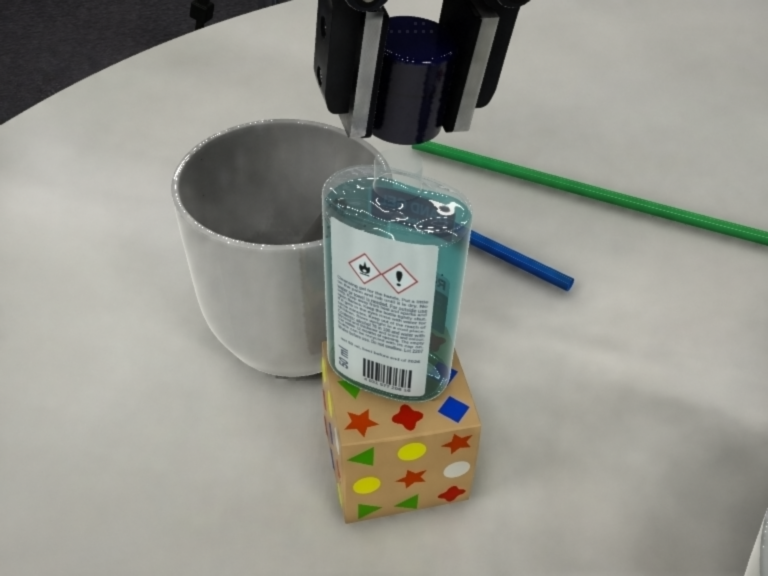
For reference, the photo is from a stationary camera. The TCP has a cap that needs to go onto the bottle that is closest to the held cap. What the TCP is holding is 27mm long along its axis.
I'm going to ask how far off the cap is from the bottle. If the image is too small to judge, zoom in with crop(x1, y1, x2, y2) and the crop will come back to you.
crop(280, 10, 540, 270)
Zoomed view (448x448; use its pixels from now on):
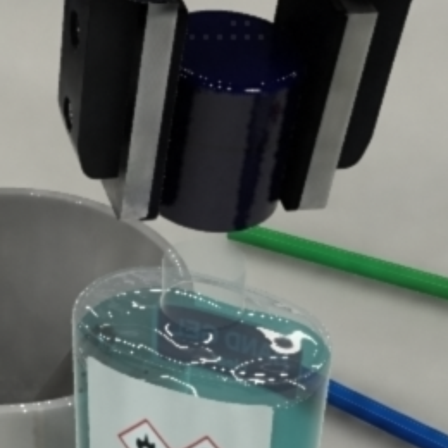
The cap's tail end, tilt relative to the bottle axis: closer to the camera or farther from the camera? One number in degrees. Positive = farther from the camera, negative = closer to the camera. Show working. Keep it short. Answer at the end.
Bottom at (208, 191)
20 mm back along its center line: (225, 84)
If it were straight, that would be at (214, 80)
The difference has a component of 3.4 px closer to the camera
At about 2.95 px/mm, that's 3.4 / 2.95 = 1.2 mm
Its tail end leans asin(1.2 / 20) = 3° that way, so its bottom points farther from the camera
Final answer: -3
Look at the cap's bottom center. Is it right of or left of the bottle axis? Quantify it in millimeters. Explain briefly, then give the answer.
Bottom at (208, 191), bottle at (201, 304)
Gap along the axis ≈ 23.7 mm
Pushed straight on, it lands at (202, 305)
Its miss has a component of 1.2 px right
Scale that way ≈ 5.48 px/mm
Offset = 1.2 / 5.48 = 0.2 mm
Final answer: Right, 0.2 mm
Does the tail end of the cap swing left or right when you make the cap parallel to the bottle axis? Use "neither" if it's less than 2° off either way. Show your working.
Bottom at (208, 191)
20 mm back along its center line: (225, 84)
If it were straight, that would be at (214, 80)
The difference has a component of 11.2 px right
At about 6.33 px/mm, that's 11.2 / 6.33 = 1.8 mm
Its tail end leans asin(1.8 / 20) = 5° that way, so its bottom points left
Final answer: Left
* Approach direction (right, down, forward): [-0.03, 0.72, 0.69]
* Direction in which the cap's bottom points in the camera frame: [-0.11, 0.67, 0.73]
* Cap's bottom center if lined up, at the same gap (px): (207, 190)
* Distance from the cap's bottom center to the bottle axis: 0.3 mm
